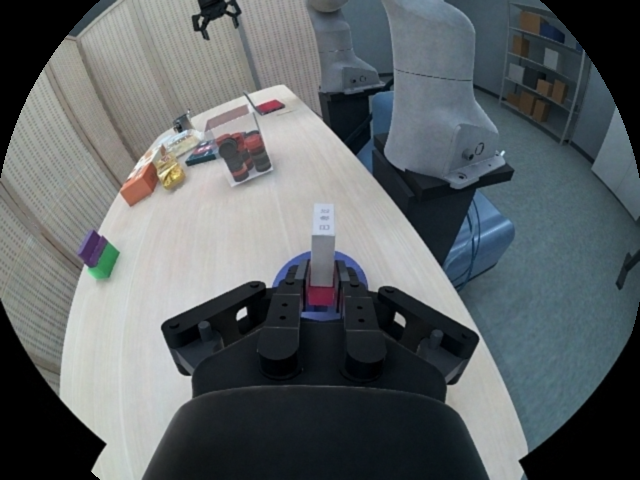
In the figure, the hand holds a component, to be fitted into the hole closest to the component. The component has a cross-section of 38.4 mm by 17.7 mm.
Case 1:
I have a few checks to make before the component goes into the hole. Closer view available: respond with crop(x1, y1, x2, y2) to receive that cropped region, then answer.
crop(200, 170, 360, 330)
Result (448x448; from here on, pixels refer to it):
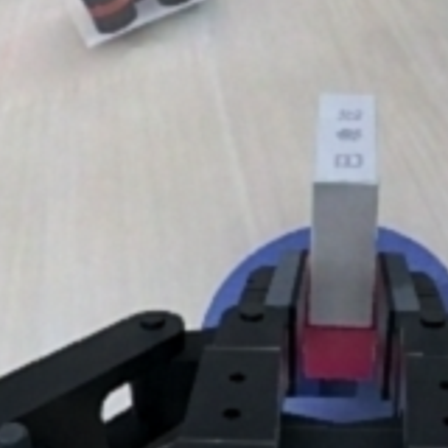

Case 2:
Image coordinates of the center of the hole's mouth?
(329, 335)

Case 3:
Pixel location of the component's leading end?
(340, 322)

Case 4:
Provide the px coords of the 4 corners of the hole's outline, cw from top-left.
(305, 278), (364, 277), (356, 398), (291, 396)

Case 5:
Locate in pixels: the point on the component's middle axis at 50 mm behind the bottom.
(345, 187)

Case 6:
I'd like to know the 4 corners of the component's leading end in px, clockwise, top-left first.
(312, 272), (370, 274), (371, 380), (304, 378)

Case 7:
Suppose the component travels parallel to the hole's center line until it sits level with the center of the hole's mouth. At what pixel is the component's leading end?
(344, 334)

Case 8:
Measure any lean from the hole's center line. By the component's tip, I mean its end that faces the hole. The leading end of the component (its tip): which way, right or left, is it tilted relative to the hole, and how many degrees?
Left, 13.3°

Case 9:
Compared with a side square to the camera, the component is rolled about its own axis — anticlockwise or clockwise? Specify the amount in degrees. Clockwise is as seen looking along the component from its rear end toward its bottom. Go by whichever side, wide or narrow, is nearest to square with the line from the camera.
Anticlockwise, 0.3°

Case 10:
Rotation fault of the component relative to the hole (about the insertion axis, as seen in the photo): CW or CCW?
CCW

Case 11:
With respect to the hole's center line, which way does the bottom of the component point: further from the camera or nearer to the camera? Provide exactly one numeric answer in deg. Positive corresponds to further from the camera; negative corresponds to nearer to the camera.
-7.5

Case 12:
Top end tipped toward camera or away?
away

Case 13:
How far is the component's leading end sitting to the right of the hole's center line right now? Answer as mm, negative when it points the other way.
+4.1

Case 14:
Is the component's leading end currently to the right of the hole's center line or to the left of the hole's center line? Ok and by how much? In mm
Right, 4.1 mm
